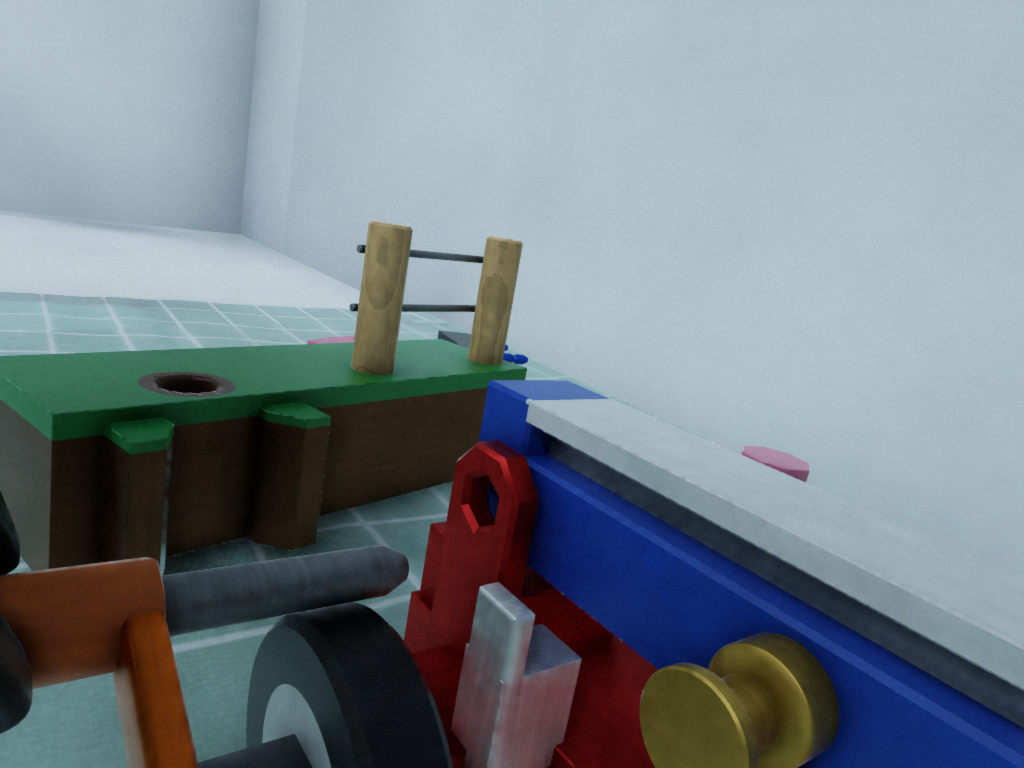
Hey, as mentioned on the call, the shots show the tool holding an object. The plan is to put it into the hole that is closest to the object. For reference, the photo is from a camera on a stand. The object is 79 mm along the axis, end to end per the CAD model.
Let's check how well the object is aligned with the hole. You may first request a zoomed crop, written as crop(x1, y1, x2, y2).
crop(210, 380, 560, 730)
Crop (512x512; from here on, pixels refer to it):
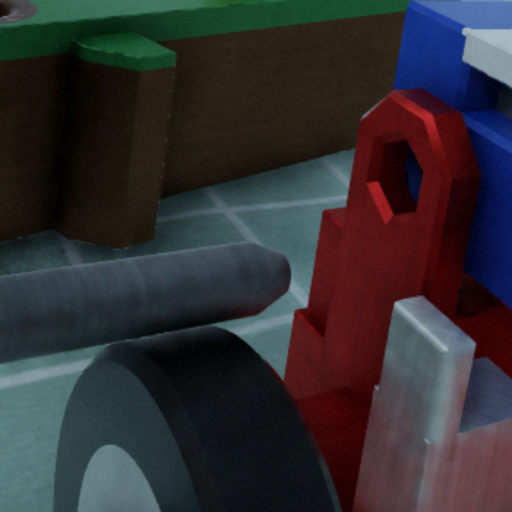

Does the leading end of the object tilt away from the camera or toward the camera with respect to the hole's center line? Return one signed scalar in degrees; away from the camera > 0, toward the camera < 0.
1.2

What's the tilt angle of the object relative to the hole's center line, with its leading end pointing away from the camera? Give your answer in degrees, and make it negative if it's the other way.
1.2

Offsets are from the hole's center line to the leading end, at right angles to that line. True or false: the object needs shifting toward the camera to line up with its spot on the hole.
True

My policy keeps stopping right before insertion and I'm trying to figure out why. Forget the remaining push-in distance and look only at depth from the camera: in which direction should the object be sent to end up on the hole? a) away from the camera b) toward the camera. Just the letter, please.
b
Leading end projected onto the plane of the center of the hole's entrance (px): (379, 255)
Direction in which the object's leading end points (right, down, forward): [0.78, 0.01, 0.62]
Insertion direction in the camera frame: [0.80, 0.00, 0.61]
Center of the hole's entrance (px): (393, 177)
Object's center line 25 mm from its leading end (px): (56, 310)
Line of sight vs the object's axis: 61.1°
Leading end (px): (282, 272)
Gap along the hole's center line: 13 mm
